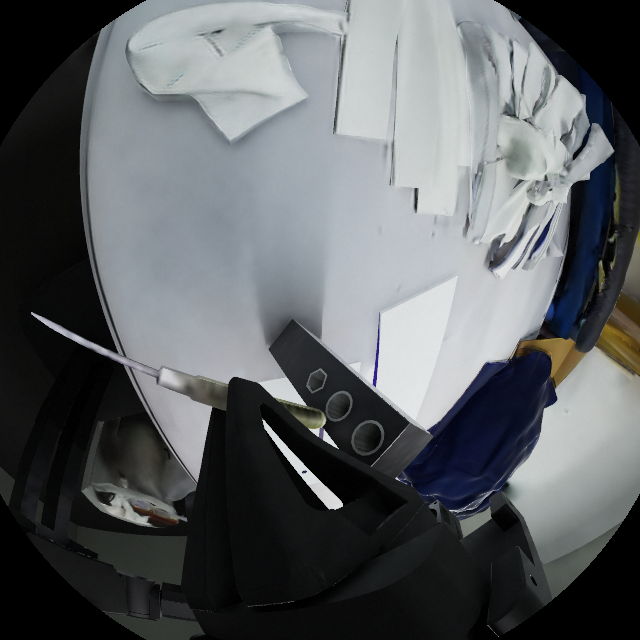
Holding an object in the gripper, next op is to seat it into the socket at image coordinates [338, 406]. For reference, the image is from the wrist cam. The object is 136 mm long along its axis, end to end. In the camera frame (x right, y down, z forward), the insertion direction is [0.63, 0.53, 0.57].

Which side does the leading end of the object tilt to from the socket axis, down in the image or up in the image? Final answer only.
Up
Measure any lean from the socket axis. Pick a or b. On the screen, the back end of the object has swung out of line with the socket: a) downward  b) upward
a
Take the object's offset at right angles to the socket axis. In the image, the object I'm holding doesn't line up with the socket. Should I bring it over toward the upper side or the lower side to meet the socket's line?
upper
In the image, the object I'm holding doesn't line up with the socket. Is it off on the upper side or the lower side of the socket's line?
lower
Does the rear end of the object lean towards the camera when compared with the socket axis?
Yes
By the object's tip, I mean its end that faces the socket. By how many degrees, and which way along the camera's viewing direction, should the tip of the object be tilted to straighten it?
4.5° toward the camera
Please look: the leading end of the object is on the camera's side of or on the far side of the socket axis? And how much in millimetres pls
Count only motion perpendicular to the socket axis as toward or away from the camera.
2 mm to the far side
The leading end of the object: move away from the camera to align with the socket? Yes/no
No
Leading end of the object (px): [321, 420]
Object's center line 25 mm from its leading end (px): [287, 413]
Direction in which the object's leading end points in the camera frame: [0.63, 0.41, 0.66]
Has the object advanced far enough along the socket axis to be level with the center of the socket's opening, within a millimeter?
No
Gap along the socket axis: 6 mm
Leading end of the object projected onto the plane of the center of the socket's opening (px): [327, 422]
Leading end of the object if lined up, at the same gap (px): [332, 402]
